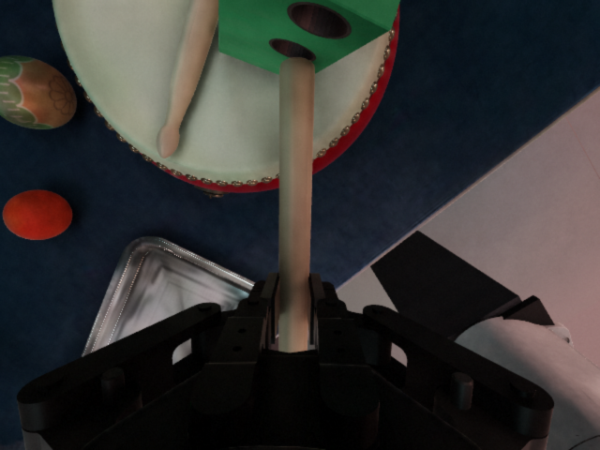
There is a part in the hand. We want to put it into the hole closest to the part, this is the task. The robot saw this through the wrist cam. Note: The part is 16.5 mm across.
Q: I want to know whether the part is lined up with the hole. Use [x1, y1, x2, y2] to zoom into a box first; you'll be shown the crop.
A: [230, 30, 380, 180]
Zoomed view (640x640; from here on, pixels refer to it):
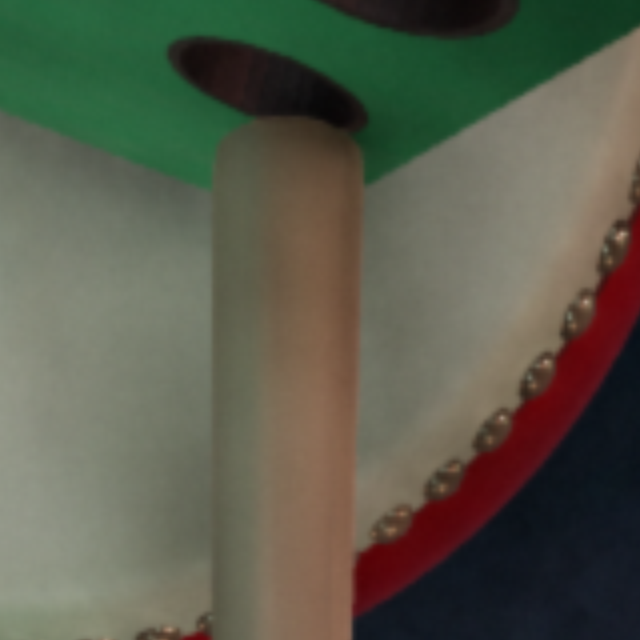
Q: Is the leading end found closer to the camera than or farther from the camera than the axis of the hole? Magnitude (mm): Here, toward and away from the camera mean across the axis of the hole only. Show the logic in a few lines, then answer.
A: Leading end at x=288, y=132, hole at x=268, y=89
Gap along the axis ≈ 2.4 mm
Pushed straight in, it lands at x=294, y=108
Its miss has a component of 9.6 px farther from the camera
Scale that way ≈ 3.06 px/mm
Offset = 9.6 / 3.06 = 3.1 mm
=> farther, 3.1 mm
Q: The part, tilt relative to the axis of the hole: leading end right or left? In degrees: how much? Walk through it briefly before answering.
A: Leading end at x=288, y=132
50 mm back along its center line: x=281, y=602
If it were straight, that would be at x=173, y=585
The difference has a component of 107.7 px right
At about 8.53 px/mm, that's 107.7 / 8.53 = 12.6 mm
Its back end leans asin(12.6 / 50) = 15° that way, so its leading end points left
=> left, 15°
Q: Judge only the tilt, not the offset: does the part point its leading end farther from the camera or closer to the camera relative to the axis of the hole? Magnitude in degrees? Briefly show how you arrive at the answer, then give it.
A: If it were straight, the part would be seen about 75° from end-on
It's seen about 72° from end-on
Its back end leans 75 - 72 = 3° closer to the camera, so its leading end points farther from the camera
=> farther, 3°
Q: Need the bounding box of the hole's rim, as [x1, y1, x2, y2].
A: [179, 43, 355, 129]
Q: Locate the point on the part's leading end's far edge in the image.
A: x=283, y=155
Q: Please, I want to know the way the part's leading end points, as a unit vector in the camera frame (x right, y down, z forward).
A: [0.02, -0.98, -0.21]
